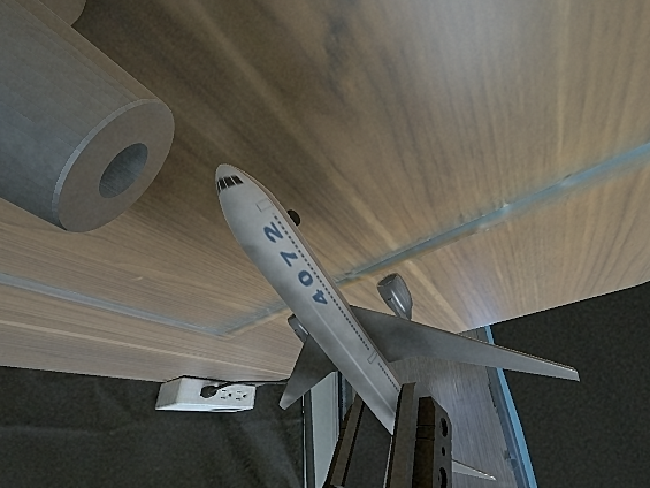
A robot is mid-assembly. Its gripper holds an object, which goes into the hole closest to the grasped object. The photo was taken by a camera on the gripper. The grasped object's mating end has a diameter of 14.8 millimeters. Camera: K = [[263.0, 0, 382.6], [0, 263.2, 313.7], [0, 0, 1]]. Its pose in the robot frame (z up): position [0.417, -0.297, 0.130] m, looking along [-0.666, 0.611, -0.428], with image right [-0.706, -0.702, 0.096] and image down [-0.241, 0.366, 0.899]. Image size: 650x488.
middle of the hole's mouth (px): x=125, y=171
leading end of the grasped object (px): x=220, y=164
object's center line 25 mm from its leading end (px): x=279, y=247
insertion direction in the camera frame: [-0.70, -0.51, -0.50]
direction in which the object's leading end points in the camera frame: [-0.48, -0.79, -0.39]
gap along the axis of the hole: 0.0140 m
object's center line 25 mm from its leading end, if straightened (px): x=300, y=227
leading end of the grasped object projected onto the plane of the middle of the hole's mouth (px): x=160, y=117
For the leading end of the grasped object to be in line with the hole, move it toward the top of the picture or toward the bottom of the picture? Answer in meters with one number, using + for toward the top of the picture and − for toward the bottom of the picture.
-0.0155
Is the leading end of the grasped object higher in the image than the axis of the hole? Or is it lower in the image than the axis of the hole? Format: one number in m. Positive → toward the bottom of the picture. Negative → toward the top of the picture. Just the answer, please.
-0.0155
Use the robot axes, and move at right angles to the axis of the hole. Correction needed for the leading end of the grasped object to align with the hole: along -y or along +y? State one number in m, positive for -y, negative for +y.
-0.0118
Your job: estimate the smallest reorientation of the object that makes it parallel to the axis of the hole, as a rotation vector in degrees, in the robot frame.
[3, -19, 10]
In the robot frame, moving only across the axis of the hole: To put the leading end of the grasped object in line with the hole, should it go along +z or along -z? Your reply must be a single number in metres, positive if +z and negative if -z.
0.0096
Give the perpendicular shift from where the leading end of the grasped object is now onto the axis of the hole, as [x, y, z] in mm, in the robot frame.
[3.1, 11.8, 9.6]
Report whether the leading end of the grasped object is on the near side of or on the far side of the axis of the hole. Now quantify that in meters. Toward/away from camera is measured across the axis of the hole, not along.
0.0014 m to the near side
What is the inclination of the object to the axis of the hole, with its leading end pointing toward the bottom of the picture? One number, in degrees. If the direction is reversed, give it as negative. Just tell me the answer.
-21
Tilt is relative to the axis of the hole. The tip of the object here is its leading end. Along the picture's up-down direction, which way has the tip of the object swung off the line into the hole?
Upward
